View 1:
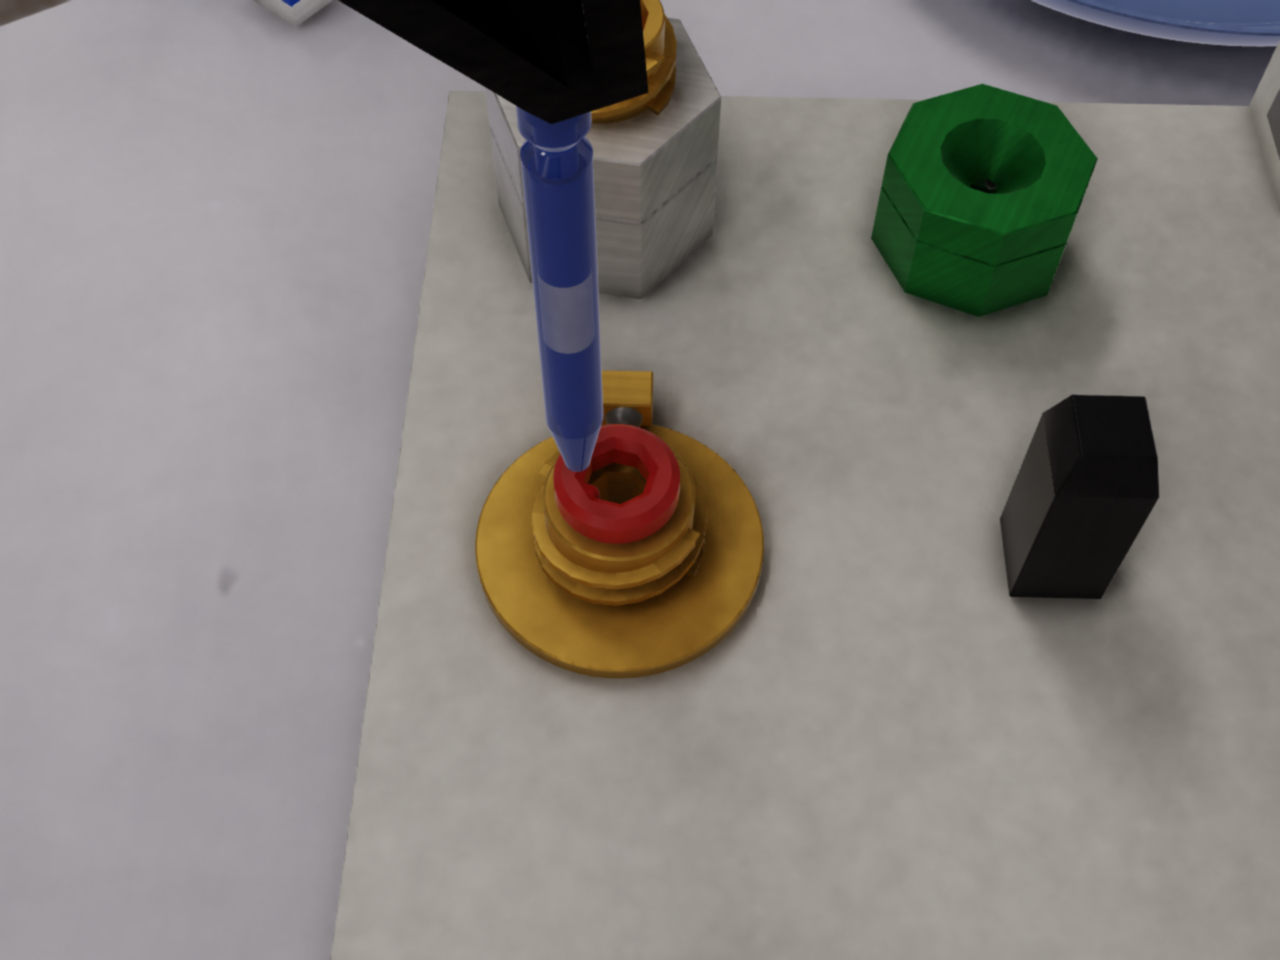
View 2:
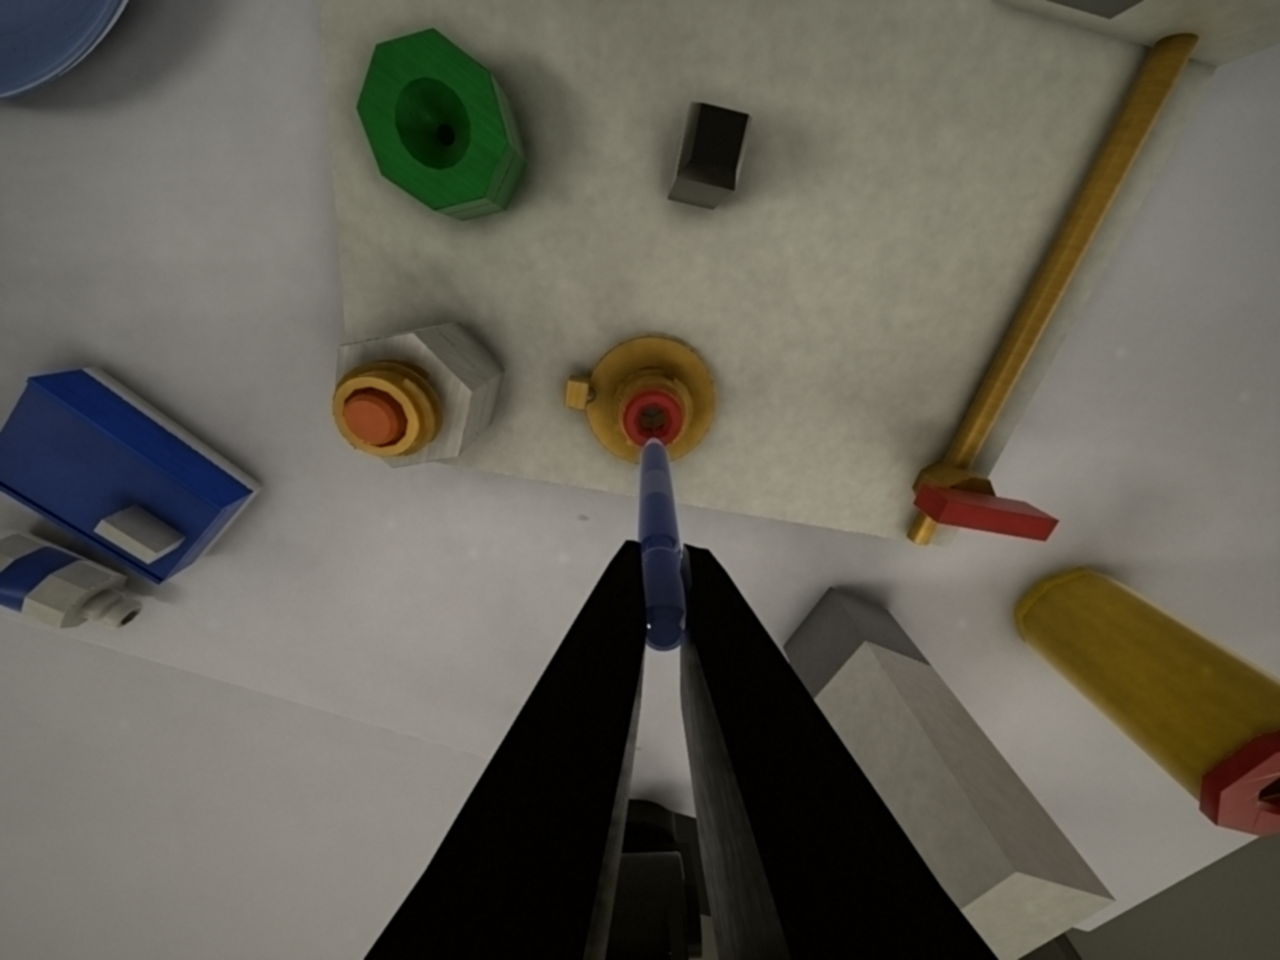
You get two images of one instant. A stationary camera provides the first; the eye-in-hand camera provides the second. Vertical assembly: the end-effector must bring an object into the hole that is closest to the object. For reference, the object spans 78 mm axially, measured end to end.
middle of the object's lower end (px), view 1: (577, 462)
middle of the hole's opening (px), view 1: (616, 471)
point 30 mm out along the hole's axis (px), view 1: (613, 340)
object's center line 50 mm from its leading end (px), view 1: (560, 204)
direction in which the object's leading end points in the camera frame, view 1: [0.00, 0.56, 0.83]
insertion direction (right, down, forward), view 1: [0.00, 0.54, 0.84]
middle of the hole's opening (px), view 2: (653, 421)
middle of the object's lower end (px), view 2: (653, 443)
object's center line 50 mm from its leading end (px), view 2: (658, 529)
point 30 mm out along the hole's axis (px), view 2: (658, 458)
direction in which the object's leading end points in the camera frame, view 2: [0.01, -0.41, 0.91]
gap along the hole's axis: 4 mm
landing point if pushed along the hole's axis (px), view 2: (653, 438)
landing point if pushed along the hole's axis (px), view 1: (578, 477)
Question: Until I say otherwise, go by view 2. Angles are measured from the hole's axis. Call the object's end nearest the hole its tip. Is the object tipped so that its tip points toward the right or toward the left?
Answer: Its tip points toward the right.
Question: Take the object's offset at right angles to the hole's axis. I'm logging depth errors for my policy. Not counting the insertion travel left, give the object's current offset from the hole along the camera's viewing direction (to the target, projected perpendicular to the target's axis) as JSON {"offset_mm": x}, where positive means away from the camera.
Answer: {"offset_mm": 5}
